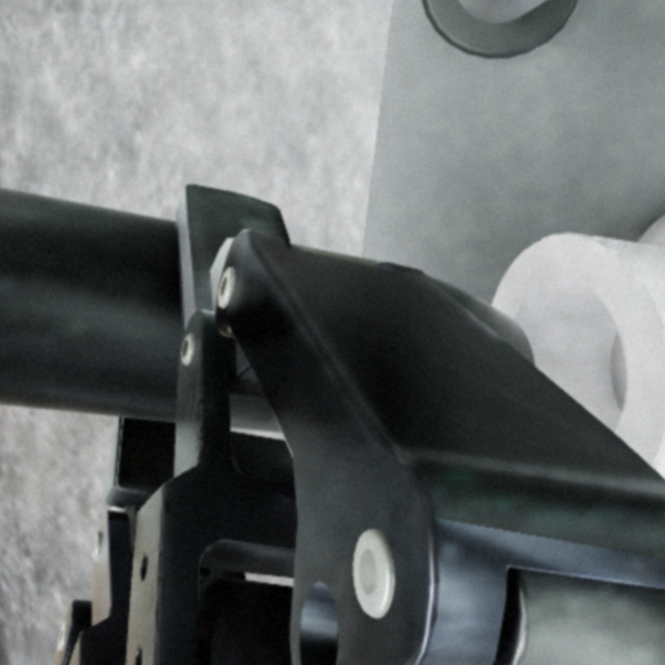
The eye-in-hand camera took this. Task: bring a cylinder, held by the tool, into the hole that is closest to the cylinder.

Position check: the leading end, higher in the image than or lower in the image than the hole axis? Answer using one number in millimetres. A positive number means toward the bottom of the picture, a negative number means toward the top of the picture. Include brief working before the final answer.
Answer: Leading end at (500, 366), hole at (561, 364)
Gap along the axis ≈ 17.1 mm
Pushed straight in, it lands at (562, 373)
Its miss has a component of 9.6 px toward the bottom of the picture
Scale that way ≈ 4.29 px/mm
Offset = 9.6 / 4.29 = 2.2 mm
Answer: 2.2
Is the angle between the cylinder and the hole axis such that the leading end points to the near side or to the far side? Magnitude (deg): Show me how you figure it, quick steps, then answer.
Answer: Leading end at (500, 366)
50 mm back along its center line: (316, 340)
If it were straight, that would be at (305, 344)
The difference has a component of 8.8 px to the near side
At about 1.68 px/mm, that's 8.8 / 1.68 = 5.2 mm
Its rear end leans asin(5.2 / 50) = 6° that way, so its leading end points to the far side
Answer: 6 degrees to the far side
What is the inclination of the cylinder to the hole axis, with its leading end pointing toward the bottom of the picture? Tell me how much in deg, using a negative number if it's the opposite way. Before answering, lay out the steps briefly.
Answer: Leading end at (500, 366)
50 mm back along its center line: (316, 340)
If it were straight, that would be at (305, 344)
The difference has a component of 5.7 px toward the top of the picture
At about 4.68 px/mm, that's 5.7 / 4.68 = 1.2 mm
Its rear end leans asin(1.2 / 50) = 1° that way, so its leading end points toward the bottom of the picture
Answer: 1
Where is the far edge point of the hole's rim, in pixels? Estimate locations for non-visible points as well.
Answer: (508, 358)
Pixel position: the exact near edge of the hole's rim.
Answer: (627, 371)
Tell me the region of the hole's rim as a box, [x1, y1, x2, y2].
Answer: [508, 278, 627, 457]
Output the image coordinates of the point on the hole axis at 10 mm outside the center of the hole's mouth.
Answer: (525, 359)
